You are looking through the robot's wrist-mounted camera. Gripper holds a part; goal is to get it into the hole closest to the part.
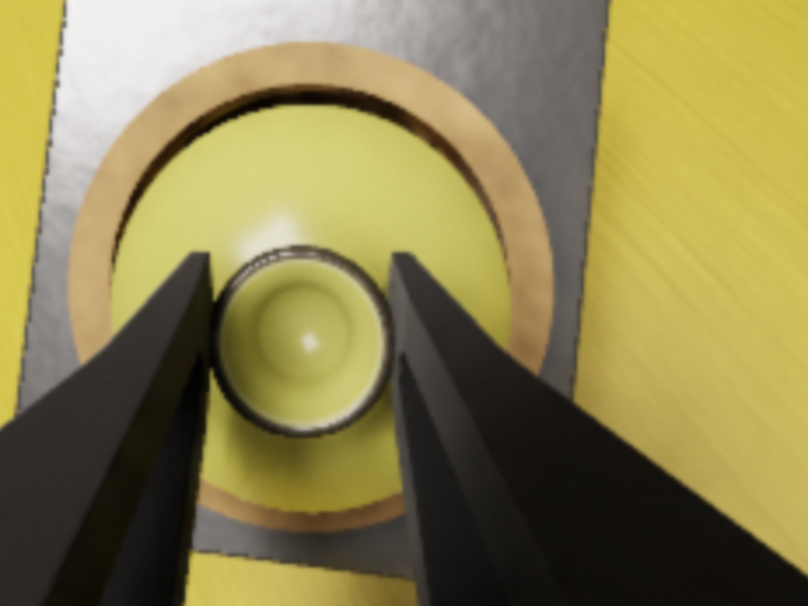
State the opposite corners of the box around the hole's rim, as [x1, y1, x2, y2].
[111, 85, 508, 486]

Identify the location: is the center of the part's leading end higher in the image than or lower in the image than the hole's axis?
lower

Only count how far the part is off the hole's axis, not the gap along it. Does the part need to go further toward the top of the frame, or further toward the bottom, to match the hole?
Further toward the top

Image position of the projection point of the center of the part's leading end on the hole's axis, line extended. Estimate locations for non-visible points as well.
(307,284)

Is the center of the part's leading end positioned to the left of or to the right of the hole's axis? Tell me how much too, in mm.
0.2 mm right

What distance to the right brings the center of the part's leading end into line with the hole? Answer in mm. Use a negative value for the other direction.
-0.2

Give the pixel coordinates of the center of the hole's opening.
(307,283)

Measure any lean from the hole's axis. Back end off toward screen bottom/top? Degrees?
Toward screen top, 1.9°

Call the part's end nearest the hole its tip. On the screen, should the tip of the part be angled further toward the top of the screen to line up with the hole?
Yes

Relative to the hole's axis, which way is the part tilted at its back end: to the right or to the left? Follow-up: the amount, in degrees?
0.6 degrees left

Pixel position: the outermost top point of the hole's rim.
(307,83)

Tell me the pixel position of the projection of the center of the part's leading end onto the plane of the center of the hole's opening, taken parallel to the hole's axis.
(308,301)

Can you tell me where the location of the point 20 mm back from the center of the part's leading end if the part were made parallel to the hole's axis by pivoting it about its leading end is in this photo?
(305,328)

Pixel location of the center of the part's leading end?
(308,302)

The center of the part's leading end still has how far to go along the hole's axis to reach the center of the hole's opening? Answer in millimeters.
Hard to tell when looking along the axis: about 0 to 7 mm. A look from the side would help.
